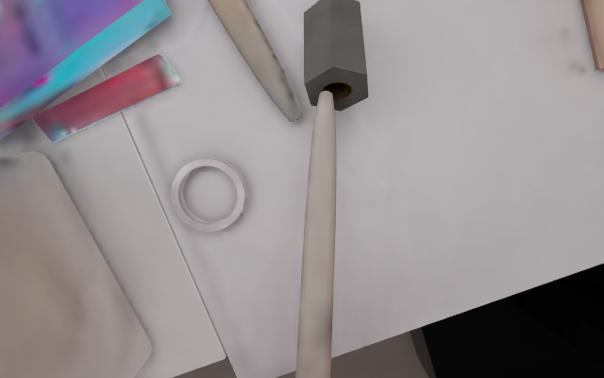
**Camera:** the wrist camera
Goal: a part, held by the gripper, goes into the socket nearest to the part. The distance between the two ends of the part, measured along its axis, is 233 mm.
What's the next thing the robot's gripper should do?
Tilt the part's tail end 4° to the right and 4° toward the viewer, pivoting on its leading end. Move the part 6.2 mm to the right. Then guide it straight in.
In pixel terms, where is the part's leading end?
x=326, y=92
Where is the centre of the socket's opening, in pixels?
x=337, y=90
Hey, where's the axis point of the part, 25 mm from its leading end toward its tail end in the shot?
x=324, y=132
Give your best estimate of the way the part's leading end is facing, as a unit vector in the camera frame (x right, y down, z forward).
[0.06, -0.95, 0.32]
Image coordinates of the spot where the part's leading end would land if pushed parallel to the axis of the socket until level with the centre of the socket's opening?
x=326, y=90
